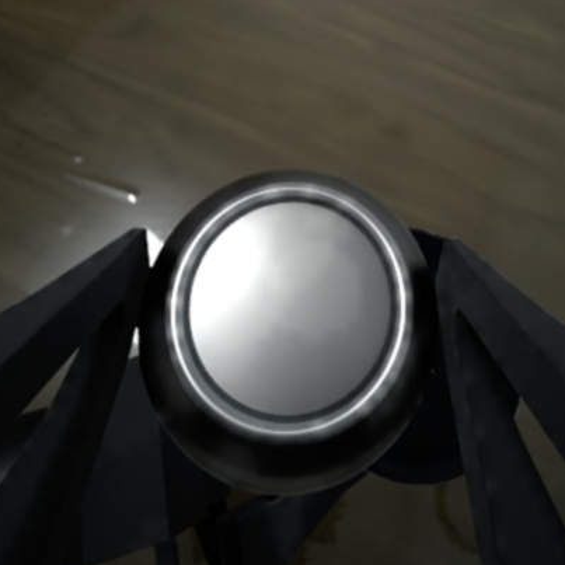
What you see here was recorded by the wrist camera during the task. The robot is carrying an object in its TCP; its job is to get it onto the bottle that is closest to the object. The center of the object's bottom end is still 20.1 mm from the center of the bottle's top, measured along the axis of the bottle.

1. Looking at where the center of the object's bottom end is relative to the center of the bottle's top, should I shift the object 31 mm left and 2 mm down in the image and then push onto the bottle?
No. That move goes the wrong way. Shift the object 31 mm right and 2 mm down in the image. Then slide it straight on.

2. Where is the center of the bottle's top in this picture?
[409, 338]

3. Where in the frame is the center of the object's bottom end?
[291, 309]

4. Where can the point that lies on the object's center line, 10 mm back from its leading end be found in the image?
[291, 298]

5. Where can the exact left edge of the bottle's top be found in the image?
[293, 336]

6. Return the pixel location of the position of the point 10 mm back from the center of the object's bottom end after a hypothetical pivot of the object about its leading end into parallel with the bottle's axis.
[291, 299]

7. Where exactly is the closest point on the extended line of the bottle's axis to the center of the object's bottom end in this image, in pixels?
[428, 323]
